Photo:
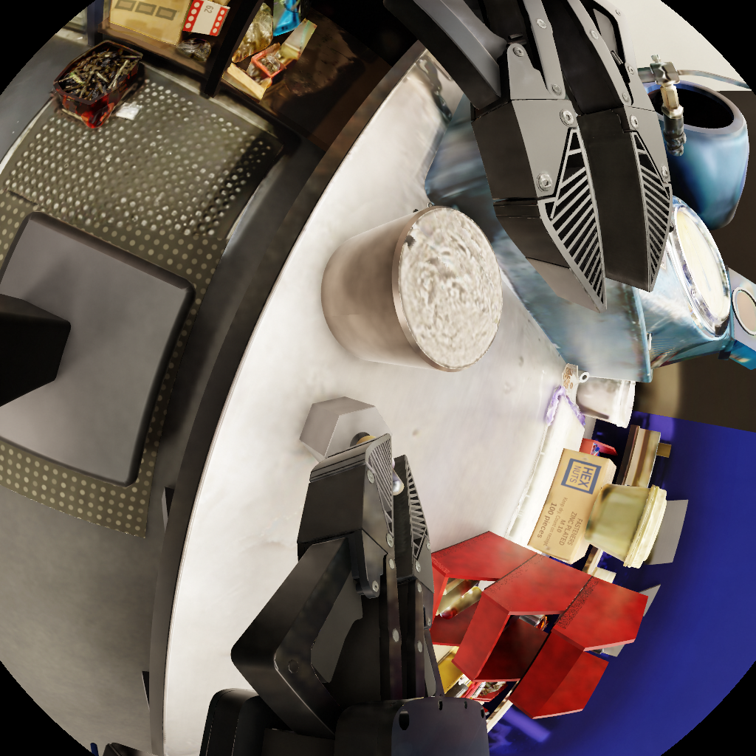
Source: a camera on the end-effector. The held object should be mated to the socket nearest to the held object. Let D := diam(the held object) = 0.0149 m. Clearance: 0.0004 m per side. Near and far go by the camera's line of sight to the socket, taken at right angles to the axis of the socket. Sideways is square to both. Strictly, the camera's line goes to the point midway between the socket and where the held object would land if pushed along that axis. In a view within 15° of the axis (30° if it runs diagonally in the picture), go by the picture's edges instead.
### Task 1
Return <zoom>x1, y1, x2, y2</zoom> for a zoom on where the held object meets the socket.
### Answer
<zoom>330, 380, 460, 510</zoom>
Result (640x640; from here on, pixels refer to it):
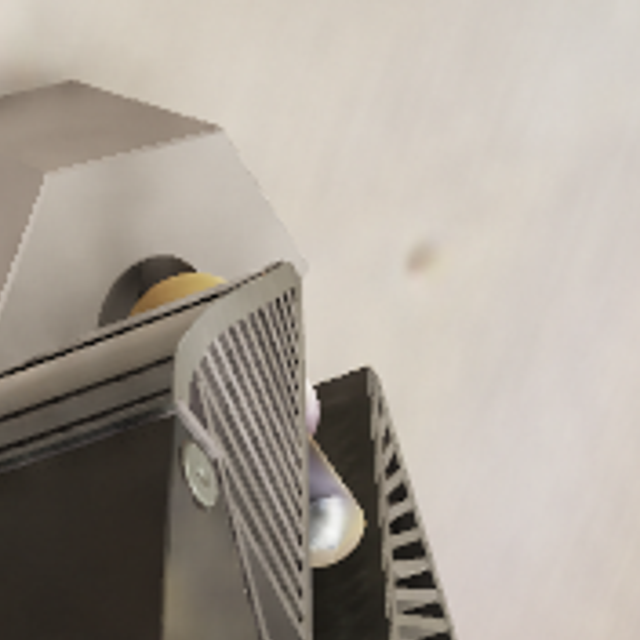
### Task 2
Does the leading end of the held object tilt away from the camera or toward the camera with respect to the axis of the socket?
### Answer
Away
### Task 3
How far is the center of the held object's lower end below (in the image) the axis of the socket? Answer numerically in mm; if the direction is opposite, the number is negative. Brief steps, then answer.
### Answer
Leading end at (186, 331), socket at (153, 319)
Gap along the axis ≈ 6.2 mm
Pushed straight in, it lands at (156, 316)
Its miss has a component of 3.9 px up in the image
Scale that way ≈ 8.43 px/mm
Offset = 3.9 / 8.43 = 0.5 mm
Final answer: -0.5
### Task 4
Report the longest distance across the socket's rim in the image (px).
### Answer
132
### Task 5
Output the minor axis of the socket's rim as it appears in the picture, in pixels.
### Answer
103
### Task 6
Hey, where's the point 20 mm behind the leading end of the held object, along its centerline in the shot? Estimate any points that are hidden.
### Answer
(246, 418)
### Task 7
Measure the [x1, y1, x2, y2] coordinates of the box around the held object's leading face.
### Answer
[124, 273, 247, 387]
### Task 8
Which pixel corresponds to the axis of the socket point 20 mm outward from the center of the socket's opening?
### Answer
(258, 370)
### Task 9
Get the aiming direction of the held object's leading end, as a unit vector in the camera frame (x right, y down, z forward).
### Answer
[-0.34, -0.27, 0.90]
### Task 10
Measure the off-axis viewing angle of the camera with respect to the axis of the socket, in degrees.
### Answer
39
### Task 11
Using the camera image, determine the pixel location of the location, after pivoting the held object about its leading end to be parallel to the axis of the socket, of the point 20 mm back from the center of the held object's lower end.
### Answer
(296, 383)
